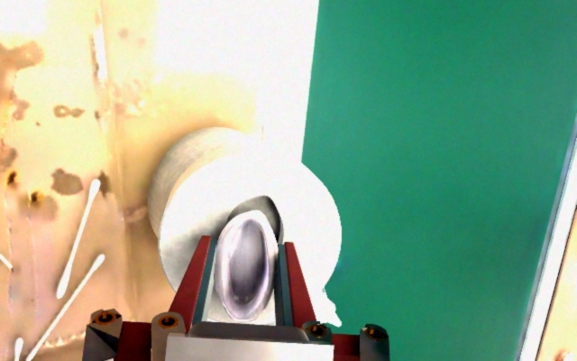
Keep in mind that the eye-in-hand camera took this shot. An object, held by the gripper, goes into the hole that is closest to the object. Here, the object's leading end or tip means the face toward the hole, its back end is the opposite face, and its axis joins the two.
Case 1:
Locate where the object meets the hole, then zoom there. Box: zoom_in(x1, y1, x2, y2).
zoom_in(120, 121, 360, 361)
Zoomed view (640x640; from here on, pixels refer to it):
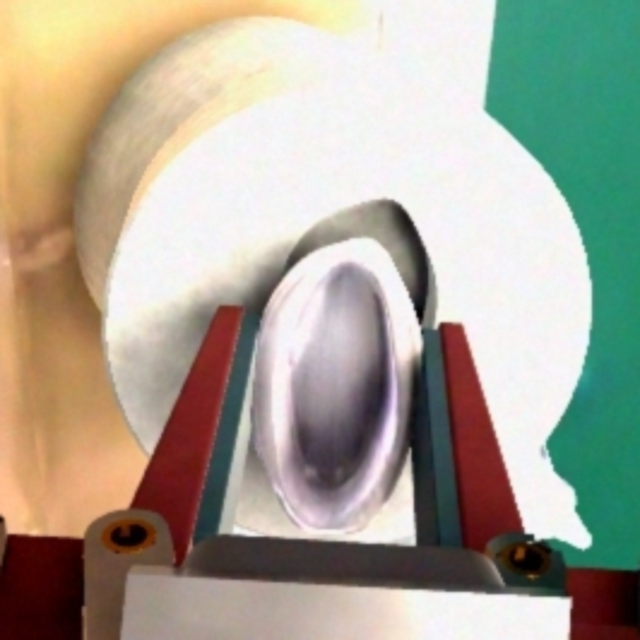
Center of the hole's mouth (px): (355,326)
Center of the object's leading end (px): (337,365)
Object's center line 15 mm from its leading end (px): (336,391)
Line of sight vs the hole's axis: 22 degrees
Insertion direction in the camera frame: [-0.17, -0.22, 0.96]
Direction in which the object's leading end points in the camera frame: [-0.08, -0.11, 0.99]
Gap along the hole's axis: 4.6 mm
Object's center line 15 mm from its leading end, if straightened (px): (344,401)
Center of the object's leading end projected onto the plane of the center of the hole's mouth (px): (335,355)

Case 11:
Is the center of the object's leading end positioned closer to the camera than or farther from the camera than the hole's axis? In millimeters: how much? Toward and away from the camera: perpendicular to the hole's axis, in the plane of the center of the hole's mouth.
Farther, 4.6 mm

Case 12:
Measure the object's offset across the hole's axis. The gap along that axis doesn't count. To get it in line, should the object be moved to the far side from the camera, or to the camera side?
To the camera side, 4.6 mm.

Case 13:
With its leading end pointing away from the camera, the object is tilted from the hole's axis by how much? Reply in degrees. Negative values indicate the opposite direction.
8

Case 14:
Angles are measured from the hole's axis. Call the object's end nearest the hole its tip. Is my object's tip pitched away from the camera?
Yes.
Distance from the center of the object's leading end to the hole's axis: 6.6 mm
